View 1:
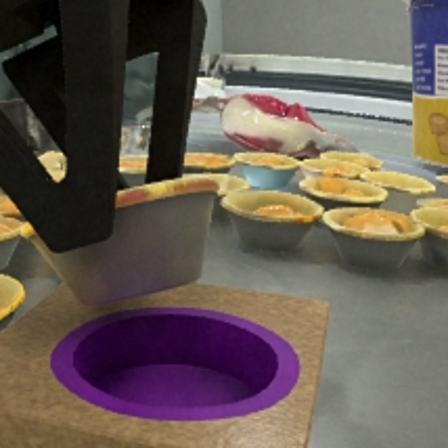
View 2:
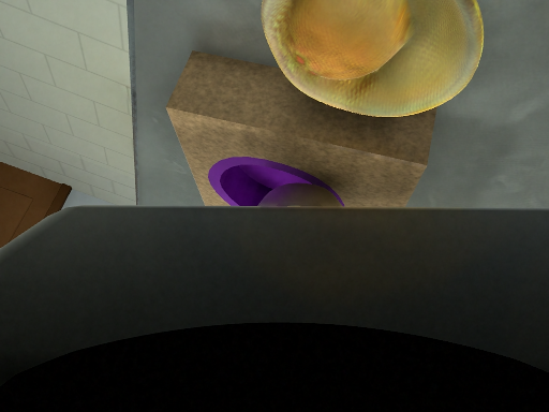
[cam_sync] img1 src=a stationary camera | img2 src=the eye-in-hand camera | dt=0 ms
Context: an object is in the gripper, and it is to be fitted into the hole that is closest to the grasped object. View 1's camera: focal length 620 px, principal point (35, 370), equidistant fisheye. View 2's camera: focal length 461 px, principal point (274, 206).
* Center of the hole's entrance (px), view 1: (175, 355)
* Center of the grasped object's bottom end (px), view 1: (142, 294)
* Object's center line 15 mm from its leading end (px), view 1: (128, 238)
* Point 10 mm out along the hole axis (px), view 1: (176, 316)
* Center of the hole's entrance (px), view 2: (275, 197)
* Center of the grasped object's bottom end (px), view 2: (299, 211)
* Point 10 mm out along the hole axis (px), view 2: (268, 219)
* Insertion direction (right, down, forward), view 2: [0.28, -0.87, 0.40]
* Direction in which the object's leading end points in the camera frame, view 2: [0.03, -0.71, 0.70]
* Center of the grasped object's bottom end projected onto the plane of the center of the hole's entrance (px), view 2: (305, 191)
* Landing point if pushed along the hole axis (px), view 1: (142, 327)
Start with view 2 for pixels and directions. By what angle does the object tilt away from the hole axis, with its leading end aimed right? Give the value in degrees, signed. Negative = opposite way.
-12
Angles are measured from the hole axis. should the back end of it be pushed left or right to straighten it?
left
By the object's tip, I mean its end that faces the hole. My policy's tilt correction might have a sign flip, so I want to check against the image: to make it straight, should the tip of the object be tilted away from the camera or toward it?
The tip should be tilted toward the camera.
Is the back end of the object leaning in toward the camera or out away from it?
toward
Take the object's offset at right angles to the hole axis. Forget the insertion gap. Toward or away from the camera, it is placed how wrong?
Too much toward the camera
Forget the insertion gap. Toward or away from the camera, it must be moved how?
Away from the camera
